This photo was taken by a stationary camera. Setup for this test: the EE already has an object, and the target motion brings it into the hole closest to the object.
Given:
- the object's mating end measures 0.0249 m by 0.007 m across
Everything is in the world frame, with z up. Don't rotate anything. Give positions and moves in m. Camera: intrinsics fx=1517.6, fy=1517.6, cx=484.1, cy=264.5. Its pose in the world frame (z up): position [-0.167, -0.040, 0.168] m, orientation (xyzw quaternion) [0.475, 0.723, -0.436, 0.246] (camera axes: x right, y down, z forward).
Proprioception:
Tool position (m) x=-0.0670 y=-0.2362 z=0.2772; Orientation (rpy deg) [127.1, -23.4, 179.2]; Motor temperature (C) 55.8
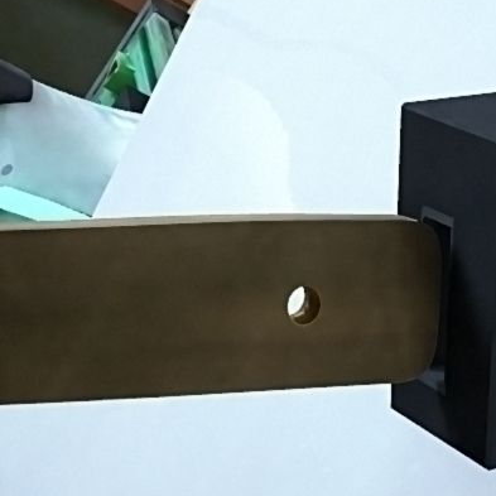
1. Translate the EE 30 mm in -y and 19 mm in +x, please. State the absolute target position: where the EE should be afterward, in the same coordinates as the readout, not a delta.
x=-0.0480 y=-0.2662 z=0.2772
